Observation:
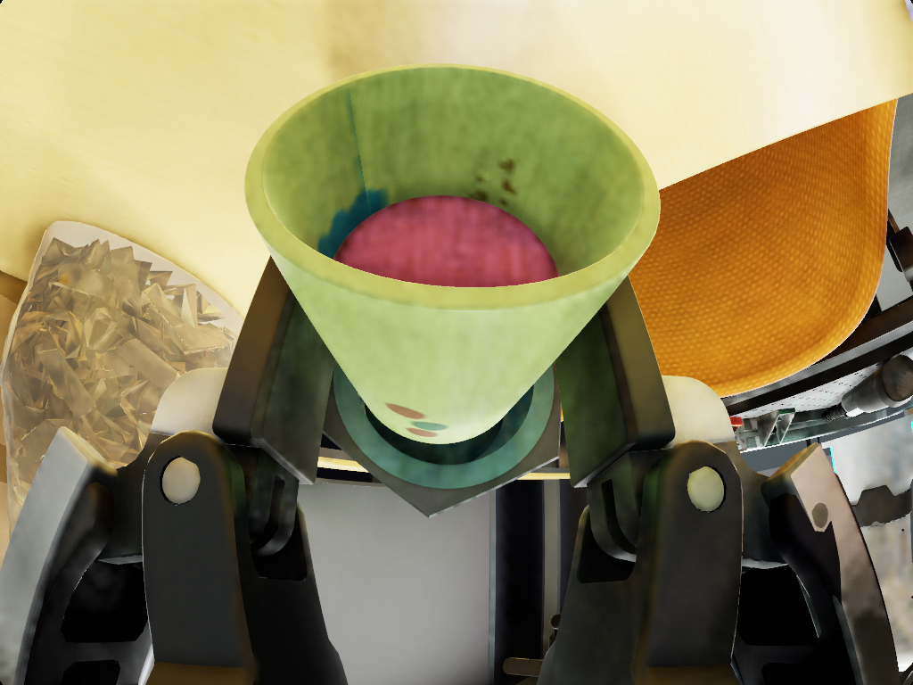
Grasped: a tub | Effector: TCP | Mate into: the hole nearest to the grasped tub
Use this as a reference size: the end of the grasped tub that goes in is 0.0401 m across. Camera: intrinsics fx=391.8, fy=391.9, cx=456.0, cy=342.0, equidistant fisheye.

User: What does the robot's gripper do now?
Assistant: Tilt the tub's tail end 7 degrees to the right and 5 degrees nearer to the camera, pivoting on its leading end. Move the tub 2 mm to the right. Then slide it straight in.
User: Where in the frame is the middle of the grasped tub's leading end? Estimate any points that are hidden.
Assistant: [439, 364]
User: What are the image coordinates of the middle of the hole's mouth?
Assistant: [447, 373]
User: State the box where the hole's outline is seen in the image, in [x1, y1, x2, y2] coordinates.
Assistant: [355, 292, 533, 464]
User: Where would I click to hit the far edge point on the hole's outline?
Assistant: [475, 299]
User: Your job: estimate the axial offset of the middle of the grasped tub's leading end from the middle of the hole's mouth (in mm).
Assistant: 3 mm
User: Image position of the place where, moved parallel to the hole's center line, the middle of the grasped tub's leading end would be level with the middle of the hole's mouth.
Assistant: [437, 368]
